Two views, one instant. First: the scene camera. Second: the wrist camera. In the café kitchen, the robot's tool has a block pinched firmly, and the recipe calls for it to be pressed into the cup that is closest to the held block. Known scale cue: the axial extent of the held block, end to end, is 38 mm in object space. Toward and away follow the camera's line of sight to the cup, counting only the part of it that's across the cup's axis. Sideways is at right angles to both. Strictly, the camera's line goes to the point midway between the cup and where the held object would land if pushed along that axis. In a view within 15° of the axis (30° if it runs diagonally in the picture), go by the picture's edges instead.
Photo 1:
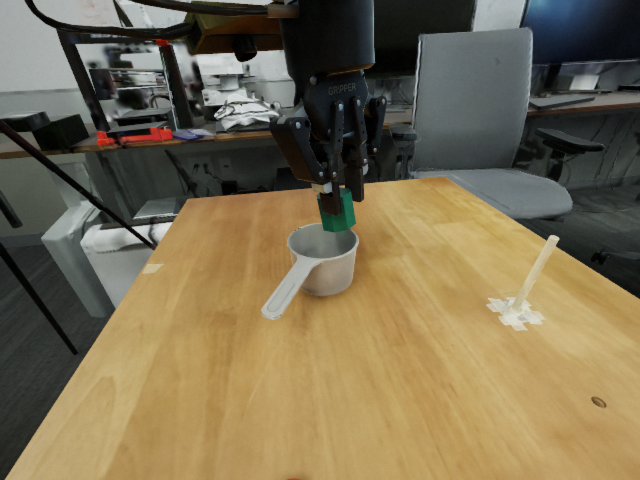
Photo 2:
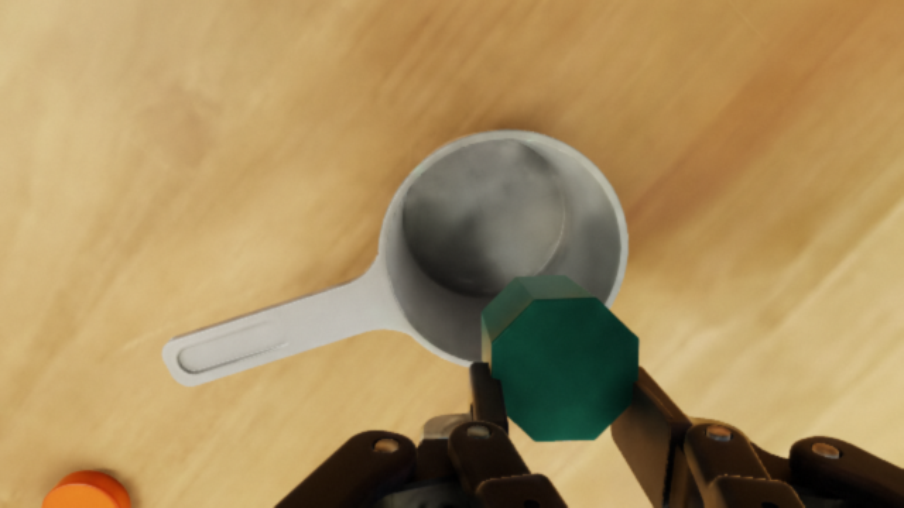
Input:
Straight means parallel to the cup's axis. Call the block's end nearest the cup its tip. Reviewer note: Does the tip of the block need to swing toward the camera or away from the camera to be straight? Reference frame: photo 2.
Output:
The tip needs to swing 10° toward the camera.
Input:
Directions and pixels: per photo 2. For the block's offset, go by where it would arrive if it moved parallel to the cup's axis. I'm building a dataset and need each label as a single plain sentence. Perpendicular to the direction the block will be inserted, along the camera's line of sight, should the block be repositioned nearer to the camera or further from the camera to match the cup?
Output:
It should be repositioned nearer to the camera.
